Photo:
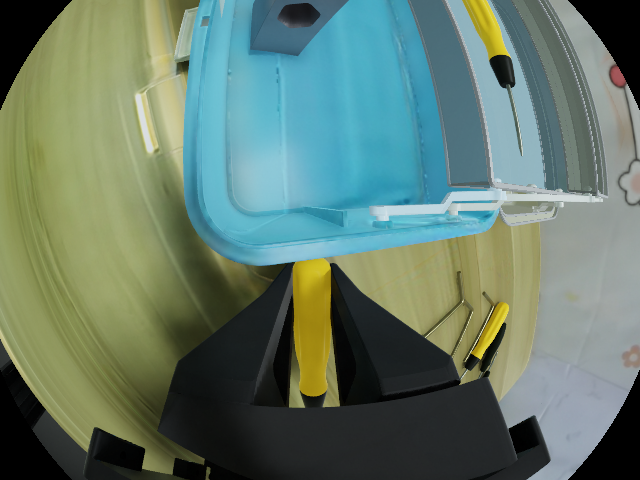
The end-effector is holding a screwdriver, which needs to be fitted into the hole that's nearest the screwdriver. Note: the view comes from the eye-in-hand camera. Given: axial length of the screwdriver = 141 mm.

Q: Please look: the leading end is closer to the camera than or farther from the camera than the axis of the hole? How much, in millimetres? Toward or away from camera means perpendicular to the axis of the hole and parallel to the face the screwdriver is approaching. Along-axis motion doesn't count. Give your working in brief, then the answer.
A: Leading end at [311, 257], hole at [298, 16]
Gap along the axis ≈ 129.4 mm
Pushed straight in, it lands at [294, 15]
Its miss has a component of 0.7 px closer to the camera
Scale that way ≈ 1.15 px/mm
Offset = 0.7 / 1.15 = 0.6 mm
Answer: 0.6 mm closer
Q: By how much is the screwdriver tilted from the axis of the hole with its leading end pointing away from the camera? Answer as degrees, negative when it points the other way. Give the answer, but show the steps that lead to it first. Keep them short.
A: If it were straight, the screwdriver would be seen about 102° from end-on
It's seen about 103° from end-on
Its tail end leans 103 - 102 = 1° farther from the camera, so its leading end points closer to the camera
Answer: -1
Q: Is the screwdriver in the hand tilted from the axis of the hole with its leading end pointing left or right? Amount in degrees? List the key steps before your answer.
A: Leading end at [311, 257]
50 mm back along its center line: [312, 350]
If it were straight, that would be at [320, 351]
The difference has a component of 7.5 px left
At about 1.95 px/mm, that's 7.5 / 1.95 = 3.8 mm
Its tail end leans asin(3.8 / 50) = 4° that way, so its leading end points right
Answer: 4° right
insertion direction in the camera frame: [-0.08, -0.99, -0.15]
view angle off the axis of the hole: 44°
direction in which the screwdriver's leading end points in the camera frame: [0.00, -0.99, -0.16]
